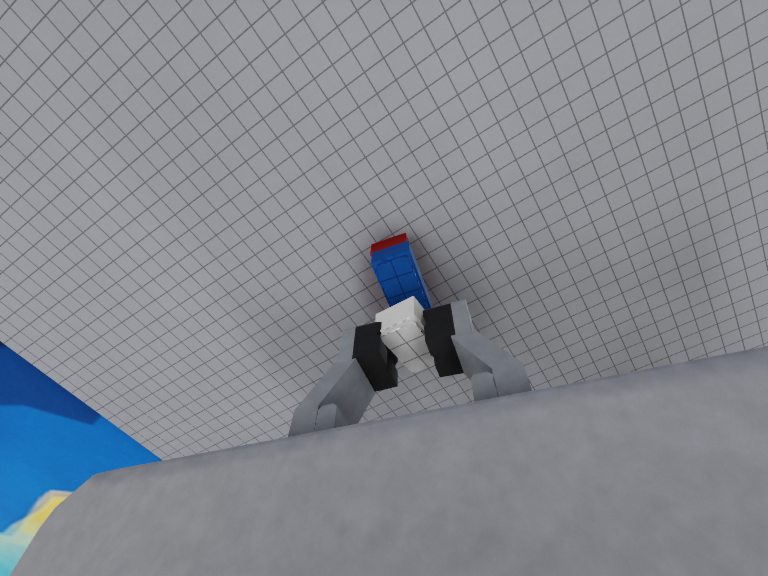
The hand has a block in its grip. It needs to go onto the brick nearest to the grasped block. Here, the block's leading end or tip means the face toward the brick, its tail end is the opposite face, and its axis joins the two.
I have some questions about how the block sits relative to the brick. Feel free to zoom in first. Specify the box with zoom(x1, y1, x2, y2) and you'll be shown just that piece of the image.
zoom(350, 190, 540, 380)
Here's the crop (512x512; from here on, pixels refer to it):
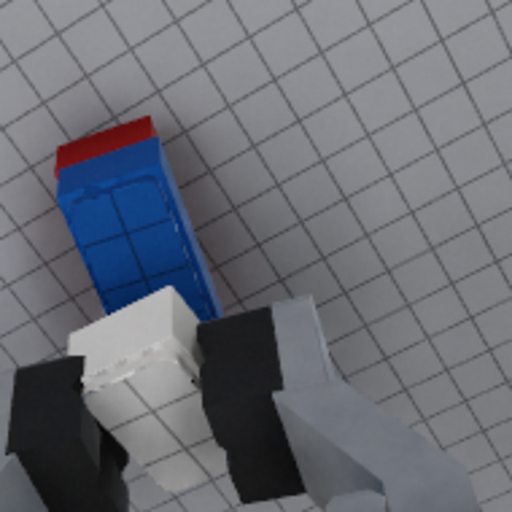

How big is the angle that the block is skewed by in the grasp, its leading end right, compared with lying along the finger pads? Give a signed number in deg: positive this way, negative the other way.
0

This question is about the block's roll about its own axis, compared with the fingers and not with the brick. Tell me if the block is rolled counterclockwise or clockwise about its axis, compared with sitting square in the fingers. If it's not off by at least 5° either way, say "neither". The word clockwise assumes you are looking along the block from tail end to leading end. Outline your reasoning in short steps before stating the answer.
Across its leading end, its midline runs from x=117, y=389 to x=218, y=343
Square in the fingers, that would run from x=111, y=380 to x=223, y=353
So it's rolled about 14° counterclockwise
Final answer: Counterclockwise

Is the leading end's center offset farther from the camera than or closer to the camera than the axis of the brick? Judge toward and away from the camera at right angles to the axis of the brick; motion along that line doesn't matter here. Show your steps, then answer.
Leading end at x=166, y=367, brick at x=162, y=322
Gap along the axis ≈ 16.0 mm
Pushed straight on, it lands at x=162, y=304
Its miss has a component of 18.4 px closer to the camera
Scale that way ≈ 5.73 px/mm
Offset = 18.4 / 5.73 = 3.2 mm
Final answer: Closer

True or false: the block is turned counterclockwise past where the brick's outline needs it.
True

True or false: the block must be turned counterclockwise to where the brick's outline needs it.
False

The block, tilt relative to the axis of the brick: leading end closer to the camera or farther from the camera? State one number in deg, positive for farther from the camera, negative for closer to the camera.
-8

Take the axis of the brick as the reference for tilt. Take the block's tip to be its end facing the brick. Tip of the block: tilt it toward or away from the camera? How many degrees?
Away, 8°
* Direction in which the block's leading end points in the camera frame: [0.03, -0.61, 0.79]
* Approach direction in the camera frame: [0.02, -0.49, 0.87]
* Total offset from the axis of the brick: 3.2 mm
